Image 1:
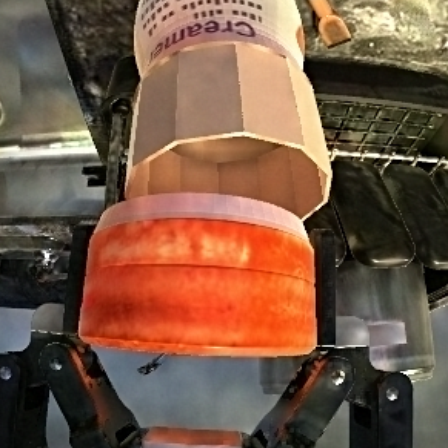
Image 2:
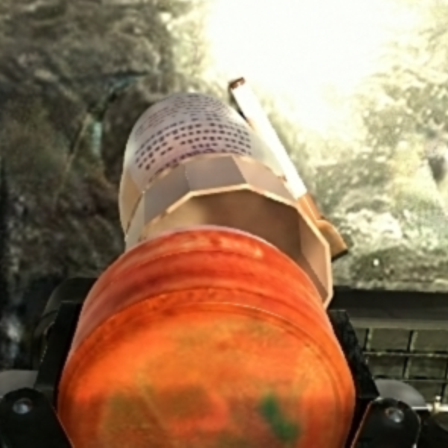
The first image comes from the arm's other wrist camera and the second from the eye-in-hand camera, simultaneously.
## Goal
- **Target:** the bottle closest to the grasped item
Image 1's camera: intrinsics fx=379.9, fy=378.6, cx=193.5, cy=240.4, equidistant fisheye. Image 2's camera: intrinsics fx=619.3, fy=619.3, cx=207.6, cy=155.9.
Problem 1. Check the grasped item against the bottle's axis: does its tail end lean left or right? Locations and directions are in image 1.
left
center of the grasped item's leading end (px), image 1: (202, 230)
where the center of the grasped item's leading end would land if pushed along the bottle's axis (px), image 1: (201, 211)
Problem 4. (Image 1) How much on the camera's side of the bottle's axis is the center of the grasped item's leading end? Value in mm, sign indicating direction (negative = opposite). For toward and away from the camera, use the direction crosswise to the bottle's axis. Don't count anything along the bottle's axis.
-9.1
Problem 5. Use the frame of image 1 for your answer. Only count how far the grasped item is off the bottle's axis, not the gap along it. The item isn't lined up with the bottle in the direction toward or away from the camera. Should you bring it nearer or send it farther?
Nearer
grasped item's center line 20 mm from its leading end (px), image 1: (199, 291)
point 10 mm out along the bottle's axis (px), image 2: (234, 300)
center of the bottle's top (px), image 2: (230, 285)
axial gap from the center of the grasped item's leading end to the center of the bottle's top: 7.0 mm
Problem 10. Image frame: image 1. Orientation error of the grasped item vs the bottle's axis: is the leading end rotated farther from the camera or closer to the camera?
closer
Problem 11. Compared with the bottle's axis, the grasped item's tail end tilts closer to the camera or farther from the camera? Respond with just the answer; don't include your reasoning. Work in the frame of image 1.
farther
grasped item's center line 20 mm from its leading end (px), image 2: (204, 370)
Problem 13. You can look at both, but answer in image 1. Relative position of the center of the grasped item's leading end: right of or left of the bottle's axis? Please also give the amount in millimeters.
8.7 mm left
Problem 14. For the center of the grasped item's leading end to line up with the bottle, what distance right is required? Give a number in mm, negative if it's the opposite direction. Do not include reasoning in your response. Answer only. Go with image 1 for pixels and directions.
+8.7
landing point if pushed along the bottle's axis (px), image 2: (200, 312)
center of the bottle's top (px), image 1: (228, 197)
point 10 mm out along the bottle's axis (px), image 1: (229, 226)
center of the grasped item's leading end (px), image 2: (202, 323)
